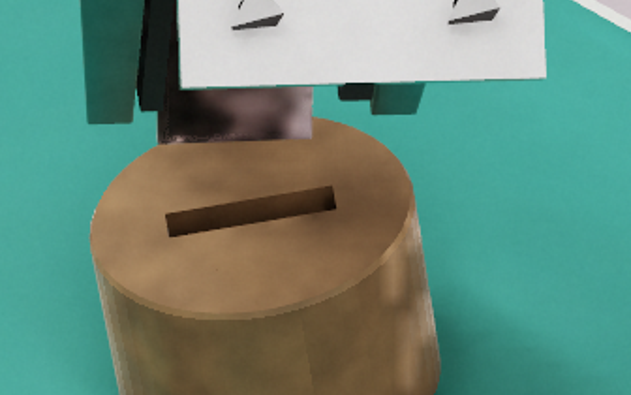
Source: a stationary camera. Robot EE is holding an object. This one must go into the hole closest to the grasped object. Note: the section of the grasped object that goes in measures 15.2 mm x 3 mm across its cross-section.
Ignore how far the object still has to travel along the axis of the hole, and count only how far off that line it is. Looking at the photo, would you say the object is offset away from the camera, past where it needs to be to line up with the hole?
Yes
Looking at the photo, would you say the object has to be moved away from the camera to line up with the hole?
No
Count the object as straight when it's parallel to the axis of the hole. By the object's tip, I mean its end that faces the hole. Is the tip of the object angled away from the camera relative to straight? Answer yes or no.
no
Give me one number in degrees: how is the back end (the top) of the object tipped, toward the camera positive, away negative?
-7°
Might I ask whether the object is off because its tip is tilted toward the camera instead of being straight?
Yes
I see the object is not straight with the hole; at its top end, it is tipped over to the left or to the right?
It is tipped to the right.
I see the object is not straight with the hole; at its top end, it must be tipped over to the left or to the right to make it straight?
It must be tipped to the left.
